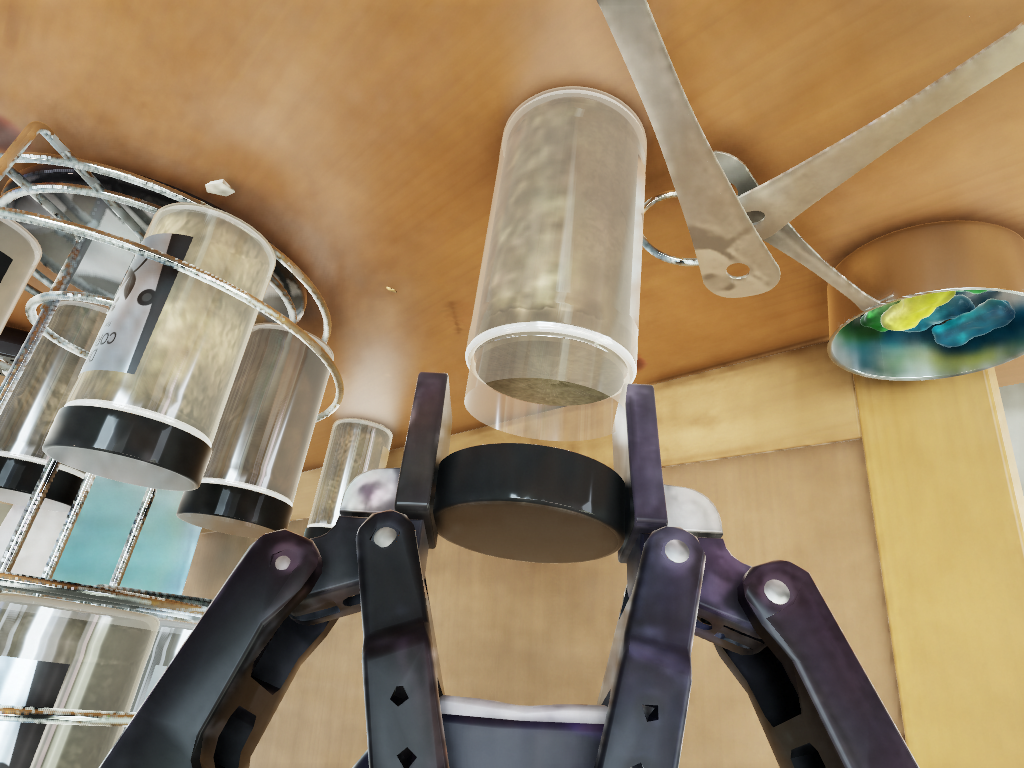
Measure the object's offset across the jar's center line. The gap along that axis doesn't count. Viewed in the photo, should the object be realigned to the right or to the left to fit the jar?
Right

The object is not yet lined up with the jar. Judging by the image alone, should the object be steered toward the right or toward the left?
Toward the right

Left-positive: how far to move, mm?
-1.5 mm

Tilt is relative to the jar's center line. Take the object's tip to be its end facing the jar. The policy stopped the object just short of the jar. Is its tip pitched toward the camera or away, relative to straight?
Its tip is pitched away from the camera.

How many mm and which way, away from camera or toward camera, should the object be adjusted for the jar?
2.0 mm toward the camera.

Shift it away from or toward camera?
Toward
